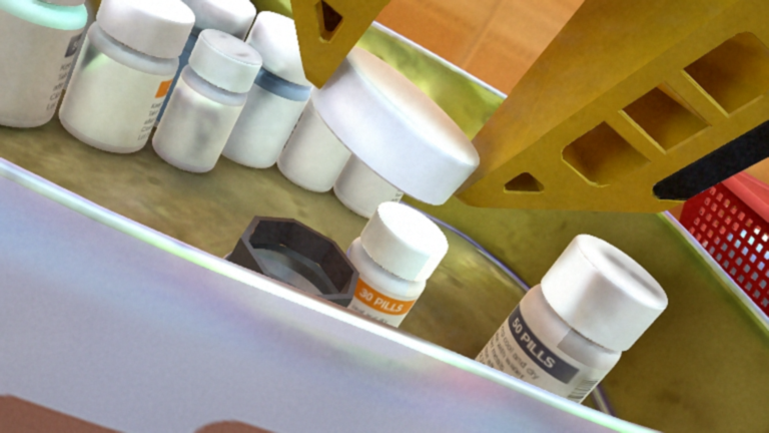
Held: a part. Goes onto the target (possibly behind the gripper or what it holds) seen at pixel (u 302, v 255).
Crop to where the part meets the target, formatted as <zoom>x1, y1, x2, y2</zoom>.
<zoom>130, 0, 500, 370</zoom>
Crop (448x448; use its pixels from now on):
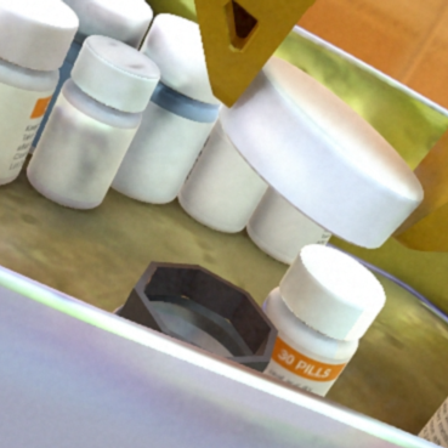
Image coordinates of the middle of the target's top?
(209, 309)
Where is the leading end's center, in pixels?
(301, 176)
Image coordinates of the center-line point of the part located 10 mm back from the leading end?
(342, 127)
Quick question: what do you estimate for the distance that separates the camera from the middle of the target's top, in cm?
14.4 cm
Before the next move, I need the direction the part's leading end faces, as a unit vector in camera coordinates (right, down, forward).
[-0.64, 0.70, 0.32]
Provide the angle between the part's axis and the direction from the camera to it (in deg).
75
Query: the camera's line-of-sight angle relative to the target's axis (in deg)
60
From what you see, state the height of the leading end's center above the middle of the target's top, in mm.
30
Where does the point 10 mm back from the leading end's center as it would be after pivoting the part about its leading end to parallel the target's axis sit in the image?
(333, 122)
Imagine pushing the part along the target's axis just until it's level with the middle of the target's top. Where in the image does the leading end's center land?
(216, 318)
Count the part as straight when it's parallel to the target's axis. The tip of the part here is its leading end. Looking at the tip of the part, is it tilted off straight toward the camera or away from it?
Toward
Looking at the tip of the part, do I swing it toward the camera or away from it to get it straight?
Away
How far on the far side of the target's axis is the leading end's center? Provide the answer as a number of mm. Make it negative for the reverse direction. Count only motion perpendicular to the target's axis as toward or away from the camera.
-1
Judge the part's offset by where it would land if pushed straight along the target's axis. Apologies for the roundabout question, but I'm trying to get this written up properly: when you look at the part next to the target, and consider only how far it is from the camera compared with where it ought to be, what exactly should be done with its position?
Move it farther from the camera
